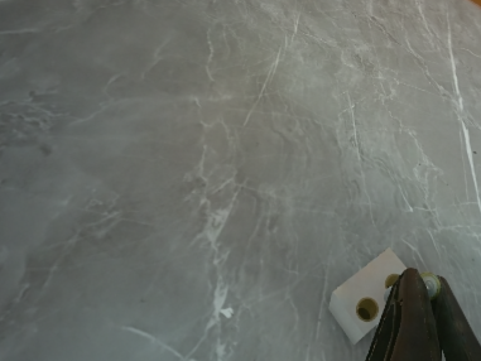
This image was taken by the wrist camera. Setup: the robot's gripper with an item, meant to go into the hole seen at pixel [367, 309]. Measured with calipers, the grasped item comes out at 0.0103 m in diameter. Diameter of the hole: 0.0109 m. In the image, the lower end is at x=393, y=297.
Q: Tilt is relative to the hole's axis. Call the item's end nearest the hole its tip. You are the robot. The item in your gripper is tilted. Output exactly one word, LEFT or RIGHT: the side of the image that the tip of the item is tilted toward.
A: LEFT

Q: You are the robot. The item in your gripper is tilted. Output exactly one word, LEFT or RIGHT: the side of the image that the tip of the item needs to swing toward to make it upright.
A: RIGHT

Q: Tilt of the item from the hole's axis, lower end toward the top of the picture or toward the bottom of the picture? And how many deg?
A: 5.8° up

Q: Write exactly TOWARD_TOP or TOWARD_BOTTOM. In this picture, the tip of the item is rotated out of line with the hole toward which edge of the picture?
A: TOWARD_TOP

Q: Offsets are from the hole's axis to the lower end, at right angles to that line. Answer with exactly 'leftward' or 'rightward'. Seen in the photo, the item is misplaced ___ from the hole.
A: rightward

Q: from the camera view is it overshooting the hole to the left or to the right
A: to the right
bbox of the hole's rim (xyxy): [357, 299, 376, 319]
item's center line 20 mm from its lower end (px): x=407, y=293
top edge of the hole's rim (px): x=367, y=299
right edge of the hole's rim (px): x=376, y=309
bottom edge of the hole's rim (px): x=366, y=319
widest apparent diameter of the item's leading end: 23 px
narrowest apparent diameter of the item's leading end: 20 px

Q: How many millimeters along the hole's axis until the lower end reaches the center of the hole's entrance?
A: Unclear when looking along the axis: about 20 to 41 mm. A look from the side would settle it.
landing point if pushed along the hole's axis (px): x=381, y=310
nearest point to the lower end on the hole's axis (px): x=377, y=296
